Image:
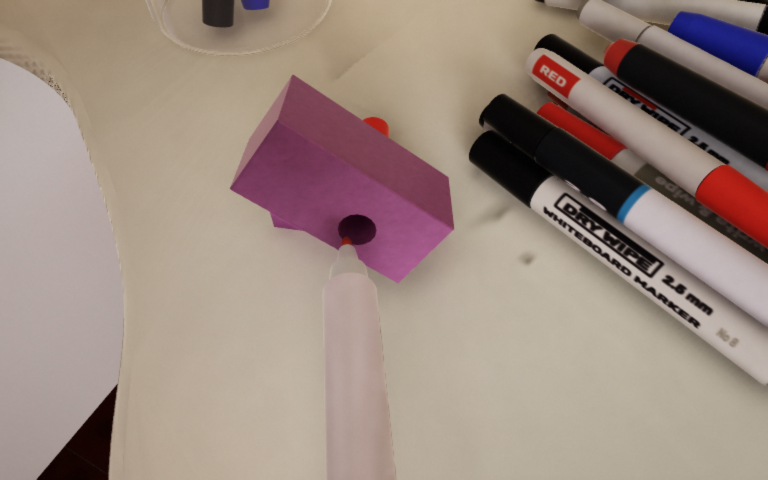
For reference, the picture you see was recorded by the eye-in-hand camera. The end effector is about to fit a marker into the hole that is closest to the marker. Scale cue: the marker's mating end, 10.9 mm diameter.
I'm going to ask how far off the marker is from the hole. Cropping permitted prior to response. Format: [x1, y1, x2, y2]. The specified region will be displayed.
[240, 160, 410, 330]
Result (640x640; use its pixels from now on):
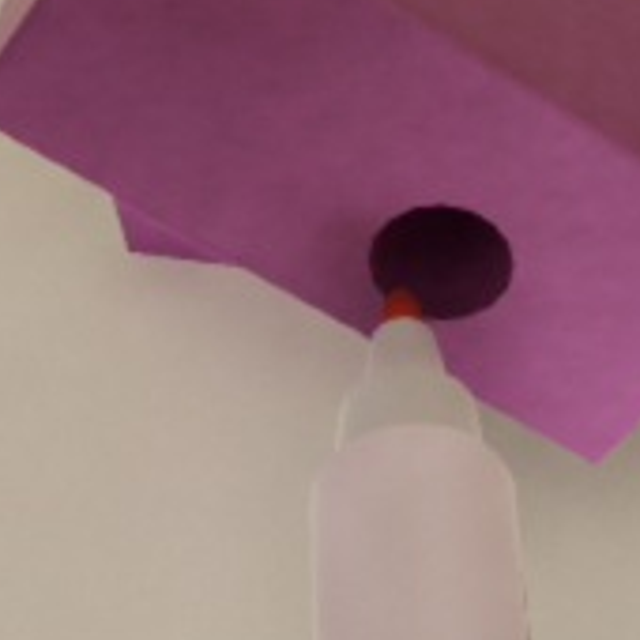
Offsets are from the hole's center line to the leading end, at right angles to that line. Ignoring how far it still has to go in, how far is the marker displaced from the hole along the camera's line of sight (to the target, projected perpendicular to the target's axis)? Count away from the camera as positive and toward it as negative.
+0.6 mm
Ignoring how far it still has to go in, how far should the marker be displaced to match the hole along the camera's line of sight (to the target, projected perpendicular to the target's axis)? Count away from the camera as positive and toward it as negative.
-0.6 mm
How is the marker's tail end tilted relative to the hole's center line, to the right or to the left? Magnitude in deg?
6.3° right
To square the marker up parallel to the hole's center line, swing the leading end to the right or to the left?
right
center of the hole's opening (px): (441, 263)
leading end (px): (400, 293)
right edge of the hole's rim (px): (513, 271)
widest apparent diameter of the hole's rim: 144 px
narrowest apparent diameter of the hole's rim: 113 px
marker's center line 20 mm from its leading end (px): (410, 463)
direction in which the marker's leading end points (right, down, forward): [-0.09, -0.64, 0.76]
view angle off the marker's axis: 39.7°
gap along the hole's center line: 3.6 mm
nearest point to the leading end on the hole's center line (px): (438, 290)
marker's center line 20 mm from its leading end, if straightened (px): (381, 459)
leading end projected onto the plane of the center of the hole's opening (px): (403, 265)
